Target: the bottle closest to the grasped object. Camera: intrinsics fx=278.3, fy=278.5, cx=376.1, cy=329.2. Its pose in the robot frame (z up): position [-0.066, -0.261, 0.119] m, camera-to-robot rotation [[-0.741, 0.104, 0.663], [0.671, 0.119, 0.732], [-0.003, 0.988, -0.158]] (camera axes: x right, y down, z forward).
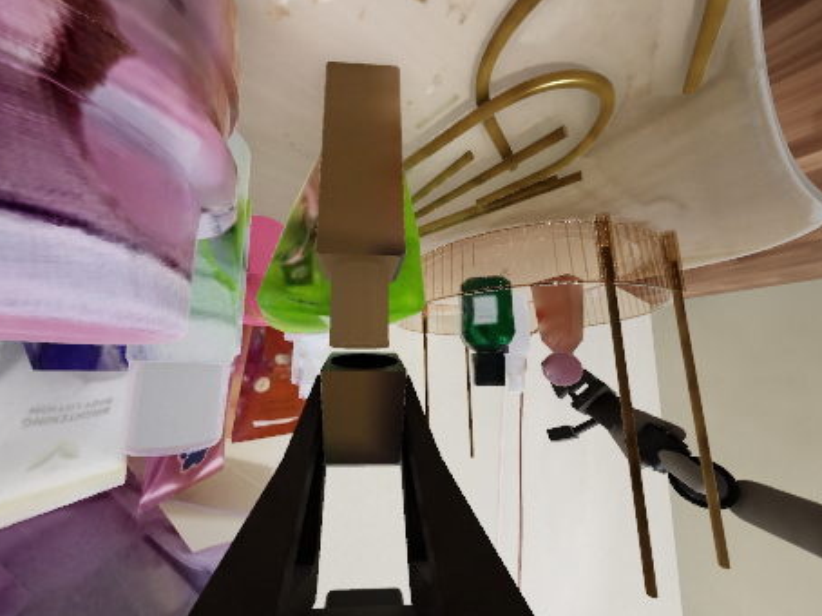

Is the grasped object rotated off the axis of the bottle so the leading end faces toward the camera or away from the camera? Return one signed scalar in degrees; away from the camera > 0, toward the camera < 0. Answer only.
-16
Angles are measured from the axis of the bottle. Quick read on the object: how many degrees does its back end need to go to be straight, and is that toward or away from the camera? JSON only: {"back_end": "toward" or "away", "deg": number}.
{"back_end": "toward", "deg": 16}
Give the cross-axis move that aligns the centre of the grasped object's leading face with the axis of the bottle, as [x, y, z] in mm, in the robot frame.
[3.4, 1.2, 0.0]
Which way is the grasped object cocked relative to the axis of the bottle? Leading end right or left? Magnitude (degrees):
0°
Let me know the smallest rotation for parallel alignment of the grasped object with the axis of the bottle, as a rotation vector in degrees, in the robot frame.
[11, -11, 0]
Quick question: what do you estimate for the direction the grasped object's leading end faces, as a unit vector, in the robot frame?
[-0.19, -0.19, -0.96]
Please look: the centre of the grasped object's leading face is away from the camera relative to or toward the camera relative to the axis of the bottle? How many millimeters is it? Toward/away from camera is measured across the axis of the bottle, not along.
Hard to tell from this view: somewhere between 20.0 mm toward and 10.0 mm away. I'd look again from closer, or from another side.
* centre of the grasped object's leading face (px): [363, 360]
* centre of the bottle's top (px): [359, 346]
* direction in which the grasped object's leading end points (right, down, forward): [0.02, -0.99, -0.11]
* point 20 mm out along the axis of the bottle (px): [359, 400]
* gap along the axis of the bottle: 5.2 mm
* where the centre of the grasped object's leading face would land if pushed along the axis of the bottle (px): [364, 346]
